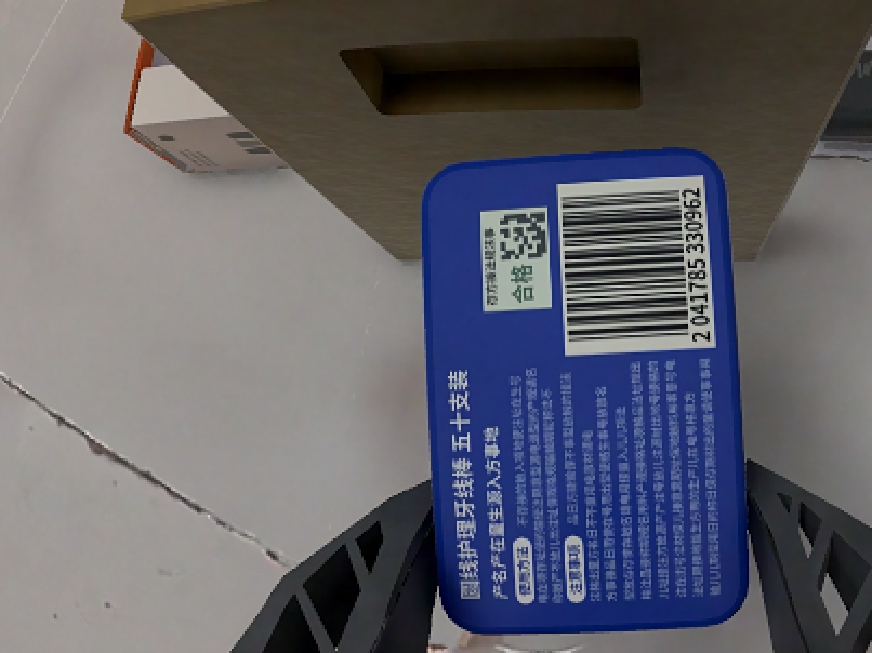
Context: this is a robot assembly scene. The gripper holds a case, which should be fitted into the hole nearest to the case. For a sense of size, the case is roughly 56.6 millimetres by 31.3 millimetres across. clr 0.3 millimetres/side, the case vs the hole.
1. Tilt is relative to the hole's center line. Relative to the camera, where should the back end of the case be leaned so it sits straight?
Toward the camera
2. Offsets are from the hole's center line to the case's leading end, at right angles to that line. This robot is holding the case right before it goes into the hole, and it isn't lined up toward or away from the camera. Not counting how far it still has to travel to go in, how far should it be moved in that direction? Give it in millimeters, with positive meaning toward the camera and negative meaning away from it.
+5 mm
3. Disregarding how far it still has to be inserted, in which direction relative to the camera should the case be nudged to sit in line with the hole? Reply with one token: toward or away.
toward
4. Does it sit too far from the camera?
Yes.
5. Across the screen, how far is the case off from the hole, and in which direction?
16 mm to the right
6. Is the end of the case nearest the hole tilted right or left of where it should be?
left
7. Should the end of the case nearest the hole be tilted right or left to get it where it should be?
right
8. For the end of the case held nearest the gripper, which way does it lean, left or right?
right
